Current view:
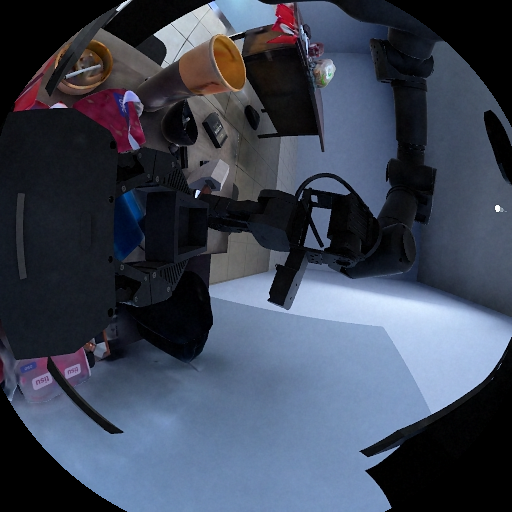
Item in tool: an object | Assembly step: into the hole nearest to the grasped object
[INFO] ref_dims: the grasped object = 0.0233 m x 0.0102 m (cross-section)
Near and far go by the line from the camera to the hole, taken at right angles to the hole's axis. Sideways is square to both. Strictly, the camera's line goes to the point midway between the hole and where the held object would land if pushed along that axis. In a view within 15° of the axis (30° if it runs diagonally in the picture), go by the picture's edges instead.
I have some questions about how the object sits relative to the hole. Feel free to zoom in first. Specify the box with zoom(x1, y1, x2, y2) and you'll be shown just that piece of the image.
zoom(160, 130, 260, 230)
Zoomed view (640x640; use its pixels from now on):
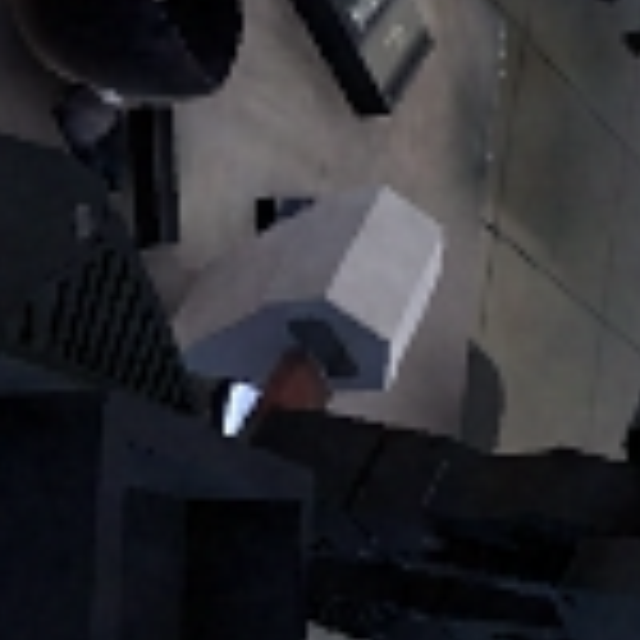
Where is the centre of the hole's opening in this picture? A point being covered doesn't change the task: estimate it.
(323, 348)
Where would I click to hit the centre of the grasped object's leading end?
(313, 367)
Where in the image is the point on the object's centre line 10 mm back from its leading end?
(298, 392)
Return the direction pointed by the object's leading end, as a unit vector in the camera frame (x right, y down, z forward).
[0.35, -0.89, 0.28]
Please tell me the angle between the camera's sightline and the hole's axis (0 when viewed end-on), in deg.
55
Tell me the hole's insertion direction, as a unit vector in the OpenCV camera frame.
[0.24, -0.91, 0.34]
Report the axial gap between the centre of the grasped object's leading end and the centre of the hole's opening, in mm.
7.7
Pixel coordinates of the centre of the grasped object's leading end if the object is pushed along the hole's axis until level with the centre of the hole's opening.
(322, 348)
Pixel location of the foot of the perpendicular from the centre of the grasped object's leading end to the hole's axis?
(314, 367)
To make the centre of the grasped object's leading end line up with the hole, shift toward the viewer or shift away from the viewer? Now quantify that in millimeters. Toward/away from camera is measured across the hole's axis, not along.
Can't tell exactly from this view: somewhere between 6.0 mm toward and 9.0 mm away. I'd look again from closer, or from another side.
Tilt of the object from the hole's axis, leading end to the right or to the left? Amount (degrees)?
4 degrees right
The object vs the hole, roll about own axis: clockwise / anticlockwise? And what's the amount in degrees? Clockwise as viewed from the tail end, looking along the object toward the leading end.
Hard to tell from this view: probably between 31 degrees clockwise and 3 degrees anticlockwise. I'd look again from closer, or from another side.
